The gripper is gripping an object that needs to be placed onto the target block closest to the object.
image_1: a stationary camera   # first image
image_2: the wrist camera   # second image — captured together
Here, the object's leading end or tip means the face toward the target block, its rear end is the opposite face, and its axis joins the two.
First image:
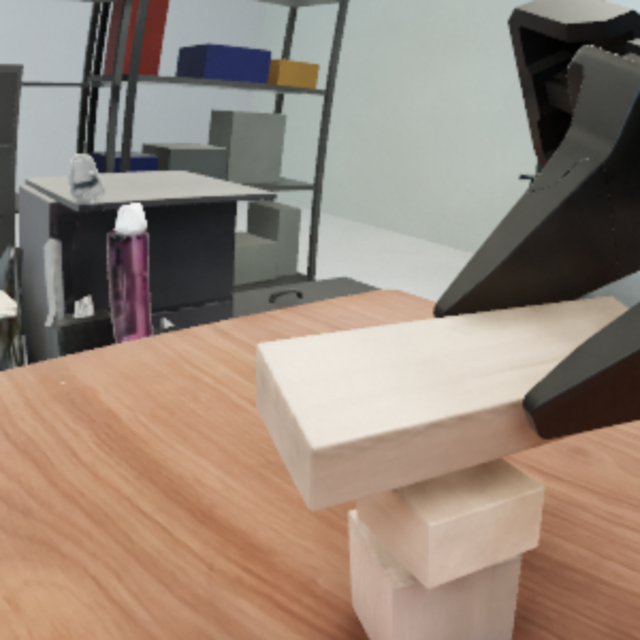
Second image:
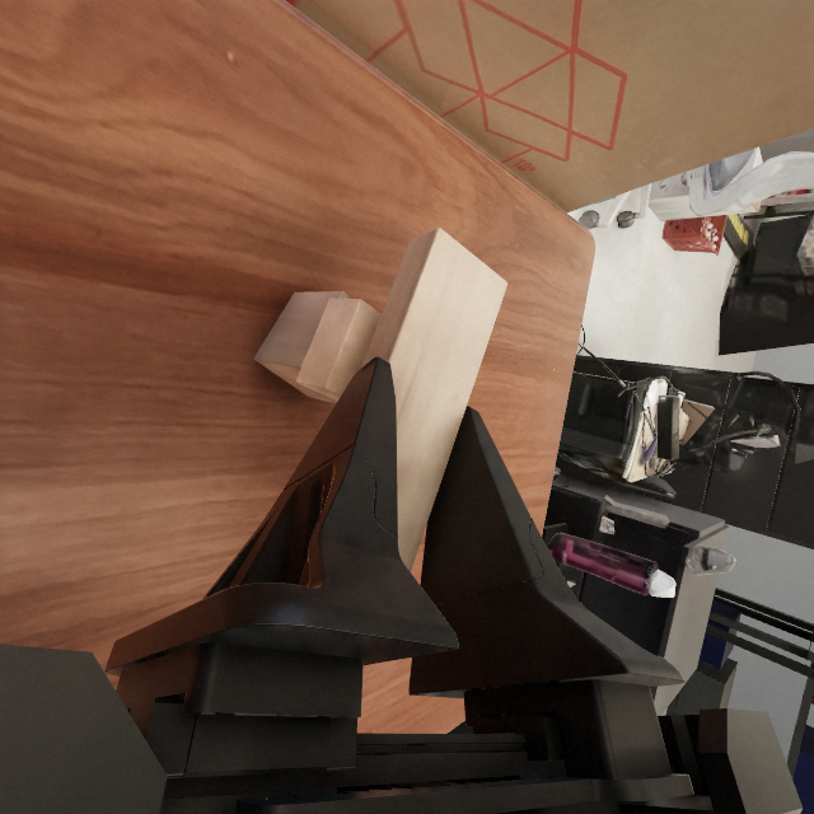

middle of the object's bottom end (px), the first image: (485, 408)
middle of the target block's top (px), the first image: (448, 470)
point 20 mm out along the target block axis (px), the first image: (456, 379)
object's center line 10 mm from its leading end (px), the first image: (494, 369)
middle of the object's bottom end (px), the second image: (395, 400)
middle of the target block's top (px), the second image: (376, 363)
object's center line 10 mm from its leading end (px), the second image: (415, 401)
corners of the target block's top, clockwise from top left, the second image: (361, 296), (421, 341), (390, 422), (323, 389)
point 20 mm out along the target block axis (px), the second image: (424, 371)
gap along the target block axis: 11 mm
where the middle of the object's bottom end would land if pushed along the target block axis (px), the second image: (369, 394)
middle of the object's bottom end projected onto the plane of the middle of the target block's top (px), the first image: (480, 456)

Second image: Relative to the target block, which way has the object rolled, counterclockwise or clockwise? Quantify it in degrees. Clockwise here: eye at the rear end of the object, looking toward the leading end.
clockwise, 1 deg

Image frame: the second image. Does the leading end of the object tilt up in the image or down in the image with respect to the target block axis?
down

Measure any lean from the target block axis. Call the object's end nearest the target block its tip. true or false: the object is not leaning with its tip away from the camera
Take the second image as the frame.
false

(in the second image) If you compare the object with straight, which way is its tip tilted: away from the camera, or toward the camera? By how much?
Away from the camera, 13 degrees

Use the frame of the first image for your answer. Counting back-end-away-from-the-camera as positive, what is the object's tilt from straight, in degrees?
-13 degrees

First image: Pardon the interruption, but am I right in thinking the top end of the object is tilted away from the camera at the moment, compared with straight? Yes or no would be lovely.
No

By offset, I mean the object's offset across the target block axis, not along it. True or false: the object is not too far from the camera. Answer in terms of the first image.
False

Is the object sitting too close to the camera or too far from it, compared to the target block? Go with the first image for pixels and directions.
Too far
